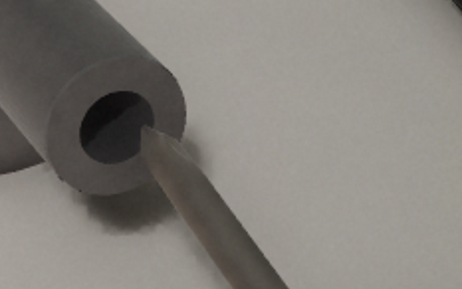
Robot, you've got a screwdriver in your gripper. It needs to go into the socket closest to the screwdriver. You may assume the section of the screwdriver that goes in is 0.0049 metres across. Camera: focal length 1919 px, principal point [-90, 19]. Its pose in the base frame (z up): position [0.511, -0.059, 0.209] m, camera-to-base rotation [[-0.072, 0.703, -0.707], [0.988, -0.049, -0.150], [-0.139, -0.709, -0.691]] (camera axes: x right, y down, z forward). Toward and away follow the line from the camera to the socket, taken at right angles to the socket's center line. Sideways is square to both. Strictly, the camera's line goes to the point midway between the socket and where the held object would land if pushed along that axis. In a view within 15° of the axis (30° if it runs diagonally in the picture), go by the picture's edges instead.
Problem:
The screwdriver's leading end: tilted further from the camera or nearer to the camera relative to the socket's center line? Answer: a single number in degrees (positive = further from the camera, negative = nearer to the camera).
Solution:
-13
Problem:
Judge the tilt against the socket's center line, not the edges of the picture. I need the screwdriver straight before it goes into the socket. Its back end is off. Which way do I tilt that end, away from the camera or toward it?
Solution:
Toward the camera.
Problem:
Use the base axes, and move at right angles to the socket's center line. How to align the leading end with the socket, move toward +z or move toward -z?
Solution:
-z
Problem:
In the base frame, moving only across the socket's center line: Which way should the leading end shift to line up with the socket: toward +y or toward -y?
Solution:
-y
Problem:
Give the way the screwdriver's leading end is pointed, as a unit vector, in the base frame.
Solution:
[-0.90, -0.43, -0.06]
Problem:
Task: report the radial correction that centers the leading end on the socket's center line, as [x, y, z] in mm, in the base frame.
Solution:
[1.3, -1.0, -2.2]
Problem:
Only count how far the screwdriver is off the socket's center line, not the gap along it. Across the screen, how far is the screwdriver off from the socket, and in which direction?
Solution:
2.4 mm to the right
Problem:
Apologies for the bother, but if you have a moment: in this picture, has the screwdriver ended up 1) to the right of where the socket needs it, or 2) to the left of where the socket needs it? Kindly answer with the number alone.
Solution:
1
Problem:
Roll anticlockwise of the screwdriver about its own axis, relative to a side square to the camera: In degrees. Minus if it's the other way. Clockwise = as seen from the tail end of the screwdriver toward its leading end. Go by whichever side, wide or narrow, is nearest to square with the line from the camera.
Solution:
24
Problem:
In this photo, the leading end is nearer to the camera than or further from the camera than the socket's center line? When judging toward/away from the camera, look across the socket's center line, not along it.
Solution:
Nearer
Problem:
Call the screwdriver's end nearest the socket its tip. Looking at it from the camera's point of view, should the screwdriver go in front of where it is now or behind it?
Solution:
behind
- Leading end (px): [143, 126]
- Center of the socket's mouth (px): [117, 127]
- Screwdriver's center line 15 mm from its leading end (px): [203, 209]
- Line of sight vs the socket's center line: 35 degrees
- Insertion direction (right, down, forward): [-0.30, -0.37, 0.88]
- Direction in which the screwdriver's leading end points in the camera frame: [-0.35, -0.57, 0.74]
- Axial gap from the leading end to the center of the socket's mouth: 5.7 mm
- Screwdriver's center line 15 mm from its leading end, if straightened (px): [198, 184]
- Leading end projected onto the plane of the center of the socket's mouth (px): [124, 106]
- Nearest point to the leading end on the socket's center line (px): [136, 148]
